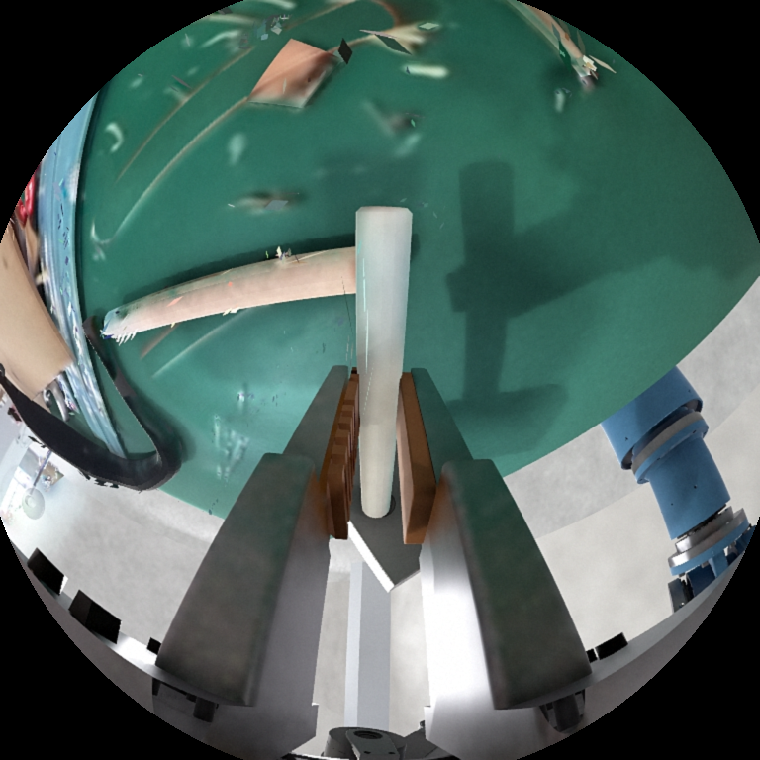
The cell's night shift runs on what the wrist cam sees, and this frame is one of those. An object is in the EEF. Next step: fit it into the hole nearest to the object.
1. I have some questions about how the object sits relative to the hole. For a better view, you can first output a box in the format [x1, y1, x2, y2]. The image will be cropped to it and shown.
[320, 430, 430, 540]
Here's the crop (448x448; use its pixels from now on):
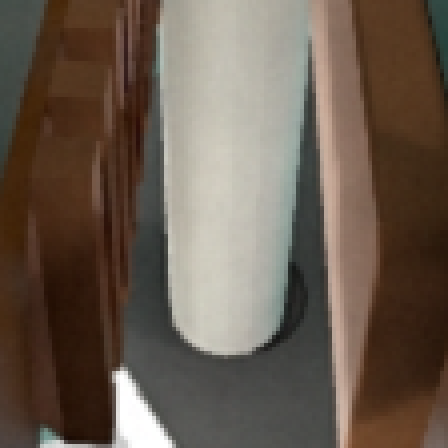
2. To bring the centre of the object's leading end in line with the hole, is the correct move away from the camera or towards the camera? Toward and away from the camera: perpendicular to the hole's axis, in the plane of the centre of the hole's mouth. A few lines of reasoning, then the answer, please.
Leading end at (227, 312), hole at (244, 295)
Gap along the axis ≈ 1.5 mm
Pushed straight in, it lands at (227, 318)
Its miss has a component of 23.3 px towards the camera
Scale that way ≈ 9.42 px/mm
Offset = 23.3 / 9.42 = 2.5 mm
Answer: away
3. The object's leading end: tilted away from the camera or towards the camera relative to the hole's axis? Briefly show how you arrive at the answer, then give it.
Leading end at (227, 312)
30 mm back along its center line: (232, 111)
If it were straight, that would be at (232, 166)
The difference has a component of 57.7 px away from the camera
At about 11.68 px/mm, that's 57.7 / 11.68 = 4.9 mm
Its rear end leans asin(4.9 / 30) = 9° that way, so its leading end points towards the camera
Answer: towards
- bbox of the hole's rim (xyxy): [186, 243, 302, 349]
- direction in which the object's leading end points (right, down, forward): [-0.03, 0.83, 0.55]
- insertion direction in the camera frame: [-0.02, 0.73, 0.68]
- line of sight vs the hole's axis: 22 degrees
